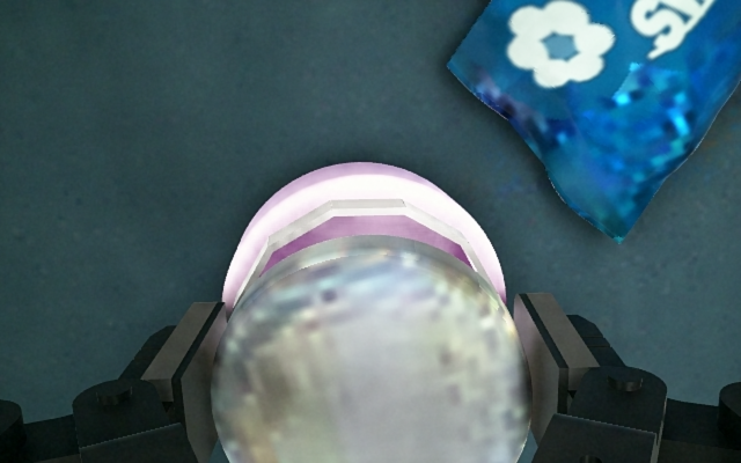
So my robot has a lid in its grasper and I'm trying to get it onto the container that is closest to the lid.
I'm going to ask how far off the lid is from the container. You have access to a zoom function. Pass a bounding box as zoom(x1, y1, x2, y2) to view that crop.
zoom(160, 33, 590, 463)
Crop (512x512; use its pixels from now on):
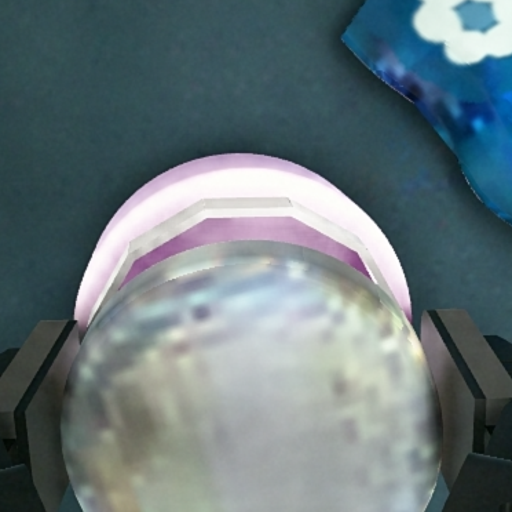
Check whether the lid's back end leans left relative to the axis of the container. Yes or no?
Yes
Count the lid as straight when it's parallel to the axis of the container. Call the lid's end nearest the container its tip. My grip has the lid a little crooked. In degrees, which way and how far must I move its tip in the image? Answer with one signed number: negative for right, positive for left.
5.6°
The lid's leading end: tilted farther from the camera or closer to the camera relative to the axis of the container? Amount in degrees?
Closer, 0.8°
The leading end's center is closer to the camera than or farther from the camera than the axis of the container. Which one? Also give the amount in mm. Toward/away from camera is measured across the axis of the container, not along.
Farther, 7.4 mm
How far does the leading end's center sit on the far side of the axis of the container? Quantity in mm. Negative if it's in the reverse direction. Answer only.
7.4
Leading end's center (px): (251,413)
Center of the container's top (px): (249,364)
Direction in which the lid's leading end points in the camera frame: [0.00, -0.29, 0.96]
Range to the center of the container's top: 14.5 cm
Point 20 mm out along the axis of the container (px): (262,419)
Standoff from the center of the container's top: 3.0 mm
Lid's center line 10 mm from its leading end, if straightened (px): (258,443)
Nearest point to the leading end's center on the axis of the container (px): (251,371)
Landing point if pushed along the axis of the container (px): (250,405)
